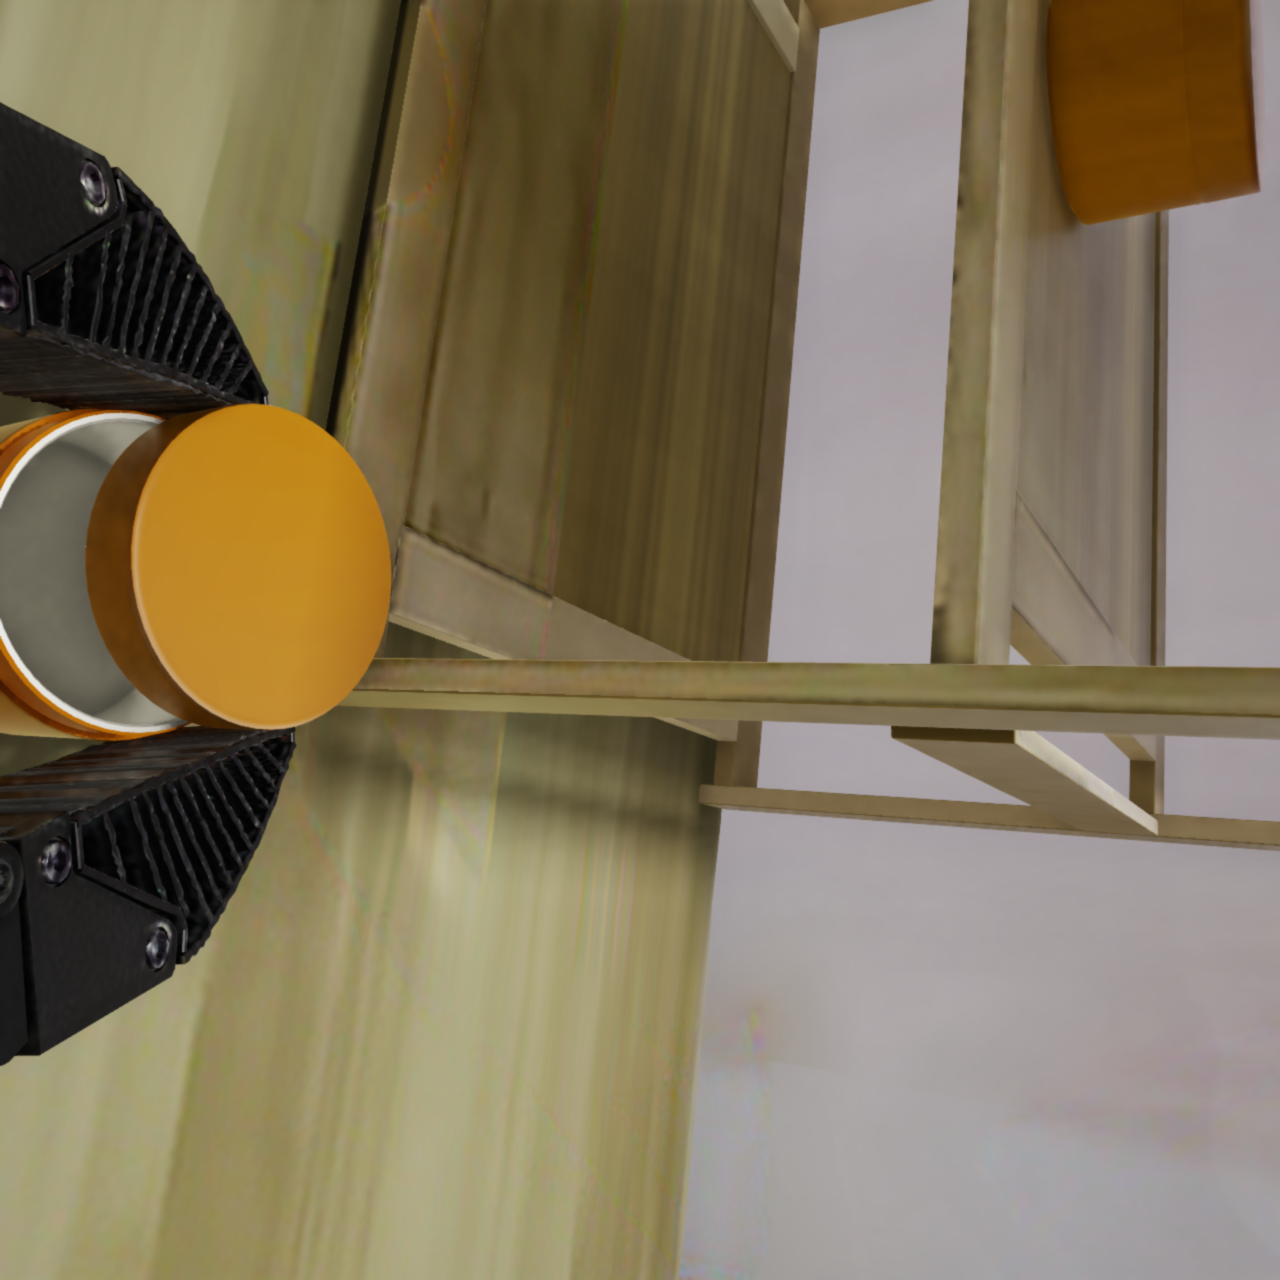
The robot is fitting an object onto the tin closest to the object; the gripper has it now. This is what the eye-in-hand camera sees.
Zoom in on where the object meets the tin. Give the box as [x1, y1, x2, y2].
[50, 320, 650, 920]
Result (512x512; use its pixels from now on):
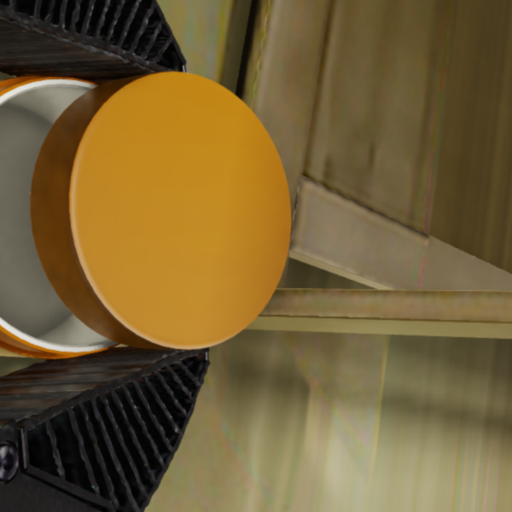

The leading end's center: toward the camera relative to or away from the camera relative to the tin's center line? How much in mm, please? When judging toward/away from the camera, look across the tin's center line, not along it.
Away, 14.8 mm

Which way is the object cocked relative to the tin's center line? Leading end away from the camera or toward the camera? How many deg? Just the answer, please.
0 deg

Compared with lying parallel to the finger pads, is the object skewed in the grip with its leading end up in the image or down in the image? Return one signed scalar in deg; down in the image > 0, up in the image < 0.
0

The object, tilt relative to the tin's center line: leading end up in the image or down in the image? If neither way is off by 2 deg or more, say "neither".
neither
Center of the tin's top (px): (82, 216)
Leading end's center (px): (155, 213)
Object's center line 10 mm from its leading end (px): (191, 211)
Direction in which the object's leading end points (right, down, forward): [-0.86, 0.01, 0.52]
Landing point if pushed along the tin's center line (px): (150, 214)
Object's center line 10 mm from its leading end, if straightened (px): (191, 211)
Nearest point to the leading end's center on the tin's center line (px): (87, 215)
